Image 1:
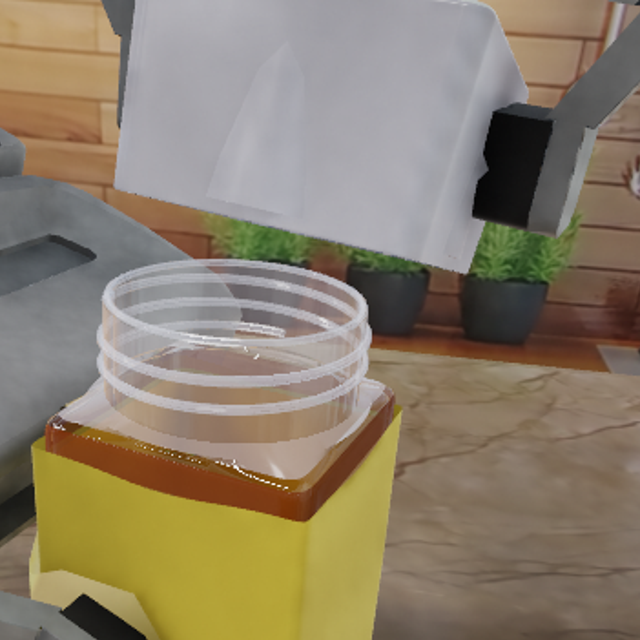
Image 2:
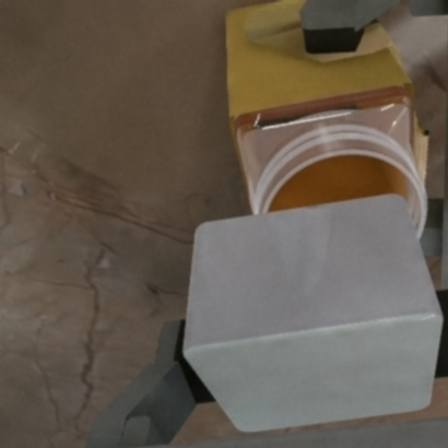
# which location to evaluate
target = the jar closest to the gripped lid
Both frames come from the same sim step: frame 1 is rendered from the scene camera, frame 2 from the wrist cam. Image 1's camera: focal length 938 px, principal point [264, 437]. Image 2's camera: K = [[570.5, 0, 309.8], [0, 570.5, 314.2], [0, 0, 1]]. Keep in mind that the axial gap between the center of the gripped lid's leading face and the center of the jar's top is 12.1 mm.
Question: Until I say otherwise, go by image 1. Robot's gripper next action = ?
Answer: Swing the gripped lid's rear end 10° to the left and 14° toward the viewer, pivoting on its leading end. Move the gripped lid 11.5 mm to the left and 2.1 mm away from the viewer. Then push it straight on.
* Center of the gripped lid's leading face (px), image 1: [304, 235]
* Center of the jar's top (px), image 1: [236, 294]
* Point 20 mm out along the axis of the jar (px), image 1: [241, 182]
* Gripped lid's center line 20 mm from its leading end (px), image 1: [332, 117]
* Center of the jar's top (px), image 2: [343, 228]
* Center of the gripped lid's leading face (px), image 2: [310, 268]
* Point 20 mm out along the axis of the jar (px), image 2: [356, 271]
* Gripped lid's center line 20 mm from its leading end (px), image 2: [318, 332]
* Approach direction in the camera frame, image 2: [-0.12, -0.68, 0.73]
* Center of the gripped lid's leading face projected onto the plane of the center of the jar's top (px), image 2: [305, 242]
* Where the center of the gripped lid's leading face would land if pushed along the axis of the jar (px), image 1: [299, 302]
